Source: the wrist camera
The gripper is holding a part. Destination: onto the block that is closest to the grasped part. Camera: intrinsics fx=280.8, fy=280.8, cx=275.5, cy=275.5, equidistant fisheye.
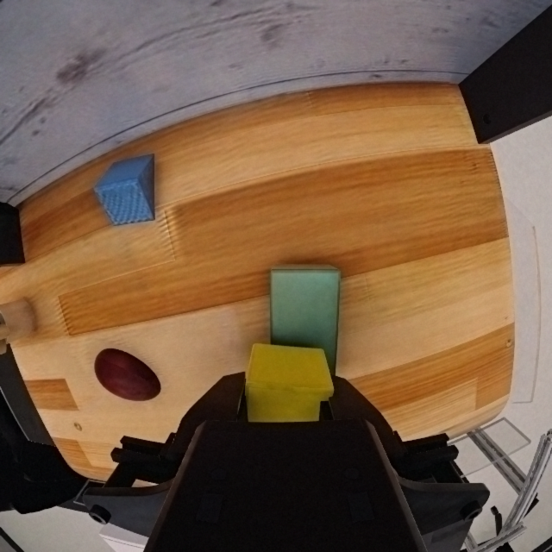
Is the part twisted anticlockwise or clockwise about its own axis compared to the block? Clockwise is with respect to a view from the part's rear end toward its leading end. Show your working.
Across its leading end, its midline runs from [251, 371] to [318, 376]
Matched to the block, that would run from [251, 374] to [318, 373]
So it's rolled about 6° clockwise
Answer: clockwise
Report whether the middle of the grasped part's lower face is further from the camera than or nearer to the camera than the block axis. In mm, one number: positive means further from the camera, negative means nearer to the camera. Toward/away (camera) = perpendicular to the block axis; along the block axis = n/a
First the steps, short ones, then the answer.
Leading end at [284, 374], block at [304, 339]
Gap along the axis ≈ 4.3 mm
Pushed straight on, it lands at [284, 370]
Its miss has a component of 28.5 px further from the camera
Scale that way ≈ 2.08 px/mm
Offset = 28.5 / 2.08 = 13.7 mm
Answer: 13.7
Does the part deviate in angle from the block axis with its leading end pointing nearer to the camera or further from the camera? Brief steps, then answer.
Leading end at [284, 374]
20 mm back along its center line: [285, 404]
If it were straight, that would be at [284, 398]
The difference has a component of 6.1 px further from the camera
At about 2.23 px/mm, that's 6.1 / 2.23 = 2.7 mm
Its rear end leans asin(2.7 / 20) = 8° that way, so its leading end points nearer to the camera
Answer: nearer
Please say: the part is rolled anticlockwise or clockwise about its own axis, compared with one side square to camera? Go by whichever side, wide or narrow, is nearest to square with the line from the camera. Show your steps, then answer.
Across its leading end, its midline runs from [251, 371] to [318, 376]
Square to the camera, that would run from [251, 374] to [318, 373]
So it's rolled about 7° clockwise
Answer: clockwise
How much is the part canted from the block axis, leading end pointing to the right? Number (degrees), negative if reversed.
0
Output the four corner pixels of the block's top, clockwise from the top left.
[269, 269], [341, 269], [334, 399], [270, 399]
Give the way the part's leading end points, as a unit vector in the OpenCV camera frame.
[0.02, -0.25, 0.97]
